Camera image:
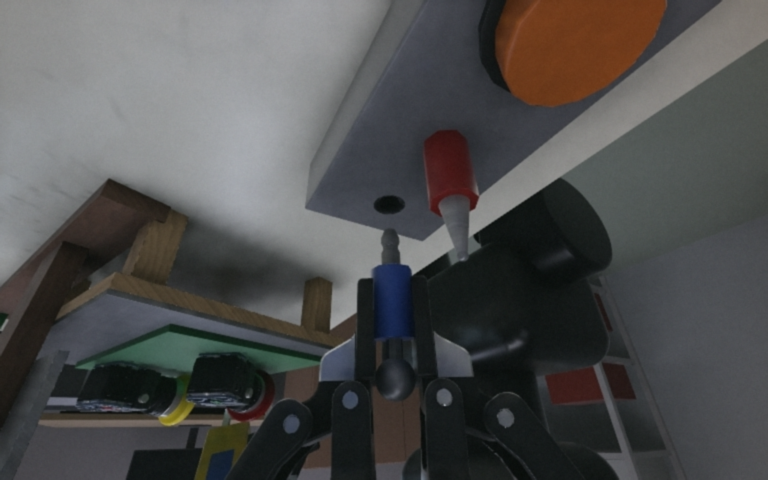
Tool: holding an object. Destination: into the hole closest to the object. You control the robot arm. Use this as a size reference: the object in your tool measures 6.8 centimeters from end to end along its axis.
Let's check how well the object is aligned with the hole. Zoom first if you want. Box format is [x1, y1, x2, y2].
[310, 140, 480, 310]
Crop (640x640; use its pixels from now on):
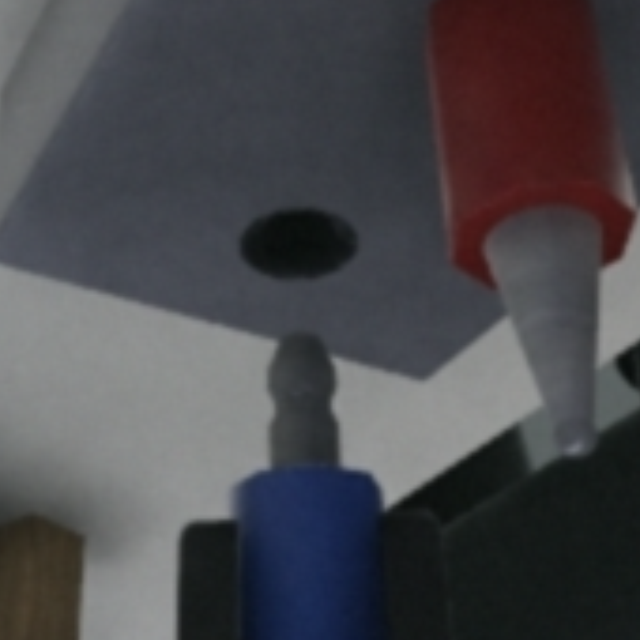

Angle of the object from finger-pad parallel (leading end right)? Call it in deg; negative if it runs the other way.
0

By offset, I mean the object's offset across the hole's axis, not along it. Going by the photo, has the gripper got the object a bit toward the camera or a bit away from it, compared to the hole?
A bit toward the camera, 5.9 mm.

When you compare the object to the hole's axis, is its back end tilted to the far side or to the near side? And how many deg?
Far side, 8°

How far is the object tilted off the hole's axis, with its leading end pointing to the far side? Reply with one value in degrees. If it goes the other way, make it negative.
-8
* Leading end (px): [300, 339]
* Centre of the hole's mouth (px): [298, 245]
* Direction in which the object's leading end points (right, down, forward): [-0.03, -0.92, 0.39]
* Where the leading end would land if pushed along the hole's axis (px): [295, 216]
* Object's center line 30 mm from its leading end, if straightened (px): [310, 583]
